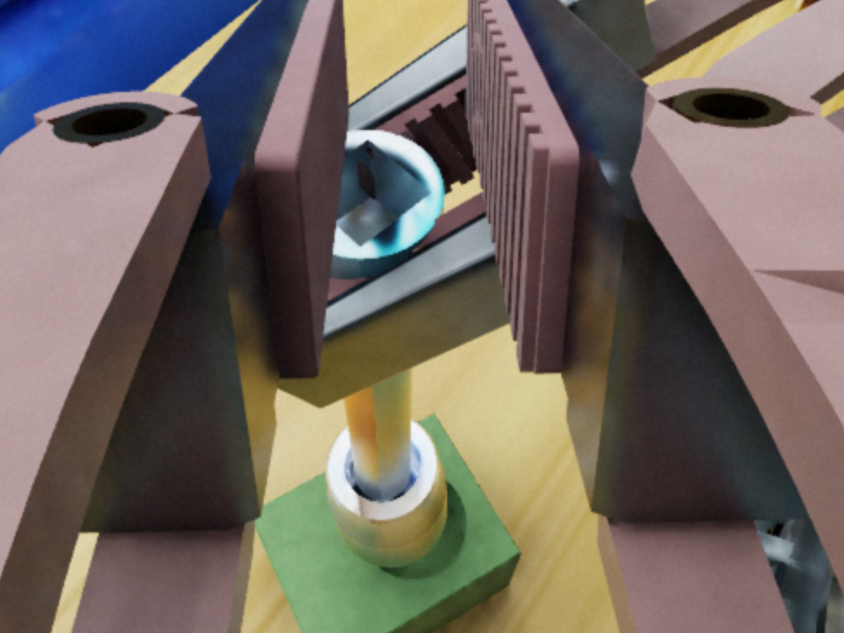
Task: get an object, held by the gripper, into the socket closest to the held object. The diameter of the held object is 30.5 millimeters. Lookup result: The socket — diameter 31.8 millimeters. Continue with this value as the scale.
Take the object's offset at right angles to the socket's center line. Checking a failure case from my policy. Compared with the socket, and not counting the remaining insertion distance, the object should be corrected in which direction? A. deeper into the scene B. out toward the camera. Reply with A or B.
A
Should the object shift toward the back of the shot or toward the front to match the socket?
Toward the back
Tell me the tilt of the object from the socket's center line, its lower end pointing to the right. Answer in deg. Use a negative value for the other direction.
2.4
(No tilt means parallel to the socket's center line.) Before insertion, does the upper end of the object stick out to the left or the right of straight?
left
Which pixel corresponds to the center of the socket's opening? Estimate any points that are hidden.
x=412, y=521
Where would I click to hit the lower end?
x=391, y=509
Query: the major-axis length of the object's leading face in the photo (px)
113
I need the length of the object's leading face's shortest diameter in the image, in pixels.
110
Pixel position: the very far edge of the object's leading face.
x=390, y=455
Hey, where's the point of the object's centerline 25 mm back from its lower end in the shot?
x=385, y=479
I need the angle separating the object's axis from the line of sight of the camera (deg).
17.0
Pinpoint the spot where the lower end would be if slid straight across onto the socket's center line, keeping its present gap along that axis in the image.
x=412, y=503
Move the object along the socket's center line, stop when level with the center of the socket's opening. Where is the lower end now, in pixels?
x=392, y=527
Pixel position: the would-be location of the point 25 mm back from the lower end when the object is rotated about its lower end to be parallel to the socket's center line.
x=389, y=478
